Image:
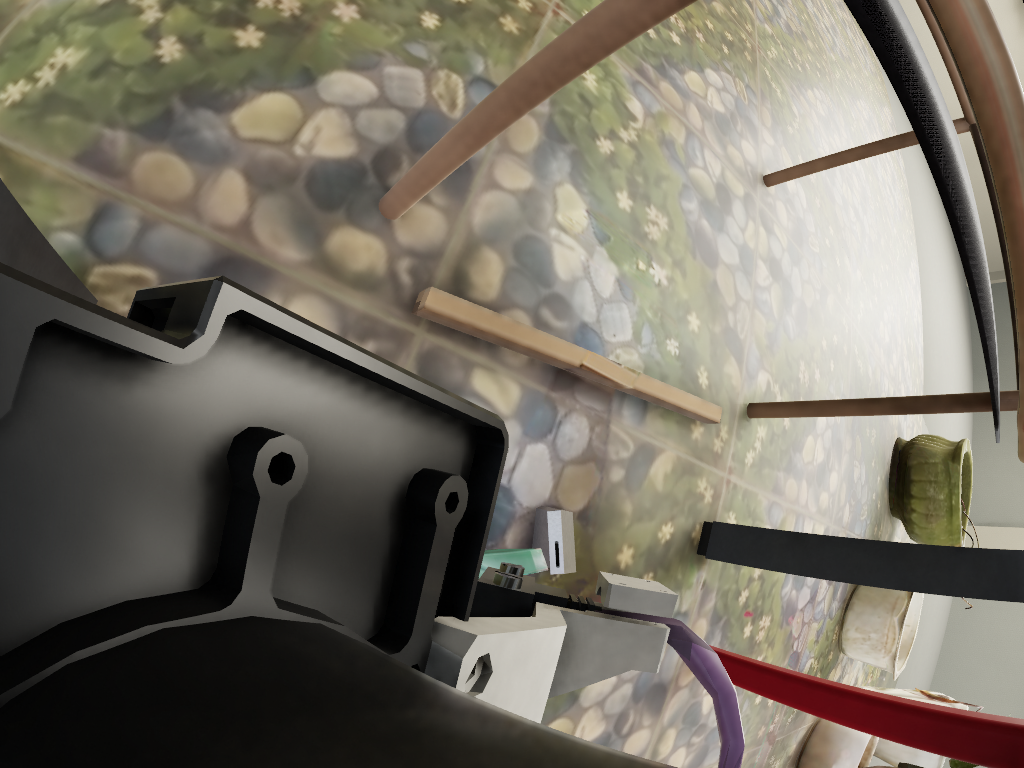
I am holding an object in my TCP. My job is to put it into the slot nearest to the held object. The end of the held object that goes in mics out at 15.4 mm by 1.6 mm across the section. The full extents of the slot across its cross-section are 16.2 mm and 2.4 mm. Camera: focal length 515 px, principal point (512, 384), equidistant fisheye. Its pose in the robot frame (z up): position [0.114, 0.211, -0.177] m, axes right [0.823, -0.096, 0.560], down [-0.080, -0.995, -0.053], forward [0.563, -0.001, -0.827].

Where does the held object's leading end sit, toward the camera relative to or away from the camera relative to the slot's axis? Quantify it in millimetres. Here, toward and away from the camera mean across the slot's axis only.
toward, 0.7 mm

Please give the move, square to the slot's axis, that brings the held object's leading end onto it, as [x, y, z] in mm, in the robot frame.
[0.4, 2.8, -1.3]

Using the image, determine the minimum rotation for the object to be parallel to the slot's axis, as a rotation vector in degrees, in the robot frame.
[0, 4, -2]

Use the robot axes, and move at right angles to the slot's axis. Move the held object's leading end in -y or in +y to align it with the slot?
+y

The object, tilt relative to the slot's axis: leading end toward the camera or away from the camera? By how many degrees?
toward, 4°

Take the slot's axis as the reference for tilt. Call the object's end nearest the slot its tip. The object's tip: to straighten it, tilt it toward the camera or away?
Away, by 4°.

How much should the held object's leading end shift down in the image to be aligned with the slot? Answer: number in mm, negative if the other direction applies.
-3.0

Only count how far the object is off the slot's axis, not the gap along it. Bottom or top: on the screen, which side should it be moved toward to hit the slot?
top

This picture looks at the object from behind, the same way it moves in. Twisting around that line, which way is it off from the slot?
Counterclockwise.

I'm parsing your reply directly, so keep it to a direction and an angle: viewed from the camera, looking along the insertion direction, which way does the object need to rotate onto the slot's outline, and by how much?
clockwise 16°

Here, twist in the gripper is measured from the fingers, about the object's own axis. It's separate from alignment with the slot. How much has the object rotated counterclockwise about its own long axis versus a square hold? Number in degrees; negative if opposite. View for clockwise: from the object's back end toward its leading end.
+33

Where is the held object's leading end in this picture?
(543, 559)

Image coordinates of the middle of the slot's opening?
(557, 554)

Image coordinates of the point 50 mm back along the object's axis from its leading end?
(507, 562)

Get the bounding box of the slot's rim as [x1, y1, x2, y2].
[555, 542, 559, 565]

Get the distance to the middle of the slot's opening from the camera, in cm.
36.1 cm

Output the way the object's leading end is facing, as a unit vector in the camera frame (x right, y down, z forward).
[0.45, 0.27, 0.85]

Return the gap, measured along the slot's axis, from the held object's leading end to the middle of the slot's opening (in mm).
30.1 mm

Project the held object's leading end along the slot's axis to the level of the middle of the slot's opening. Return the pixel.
(558, 558)
